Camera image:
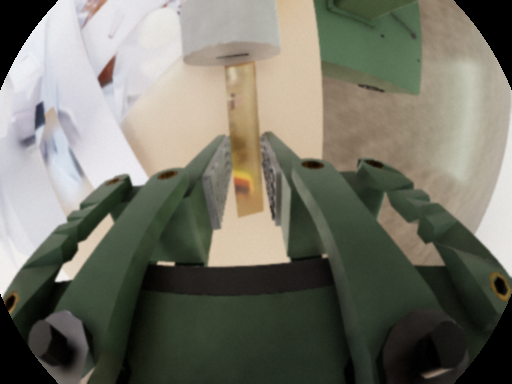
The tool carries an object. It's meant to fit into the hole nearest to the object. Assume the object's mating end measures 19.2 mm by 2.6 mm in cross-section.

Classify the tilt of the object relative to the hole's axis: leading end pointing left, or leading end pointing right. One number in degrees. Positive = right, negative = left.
1
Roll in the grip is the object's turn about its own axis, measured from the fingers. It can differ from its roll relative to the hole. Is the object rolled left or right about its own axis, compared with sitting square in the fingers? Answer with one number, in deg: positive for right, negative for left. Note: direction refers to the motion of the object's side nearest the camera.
-13
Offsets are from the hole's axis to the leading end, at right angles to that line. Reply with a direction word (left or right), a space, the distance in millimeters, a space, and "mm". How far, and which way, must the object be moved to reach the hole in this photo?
left 4.2 mm
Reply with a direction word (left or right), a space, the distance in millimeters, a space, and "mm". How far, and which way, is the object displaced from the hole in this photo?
right 4.2 mm
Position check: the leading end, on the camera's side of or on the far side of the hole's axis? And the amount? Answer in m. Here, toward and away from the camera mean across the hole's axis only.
Unclear from this view: probably between 0.0120 m to the camera's side and 0.0000 m. I'd look again from closer, or from another side.
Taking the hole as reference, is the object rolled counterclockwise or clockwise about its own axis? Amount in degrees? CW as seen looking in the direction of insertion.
Counterclockwise, 14 degrees
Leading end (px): [239, 62]
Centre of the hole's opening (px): [232, 56]
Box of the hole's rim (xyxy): [215, 53, 248, 58]
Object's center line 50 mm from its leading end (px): [245, 140]
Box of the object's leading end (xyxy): [224, 60, 255, 64]
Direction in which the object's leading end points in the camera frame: [-0.06, -0.88, -0.47]
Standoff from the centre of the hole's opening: 0.0054 m
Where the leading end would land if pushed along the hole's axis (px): [239, 54]
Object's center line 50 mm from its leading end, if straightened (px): [247, 140]
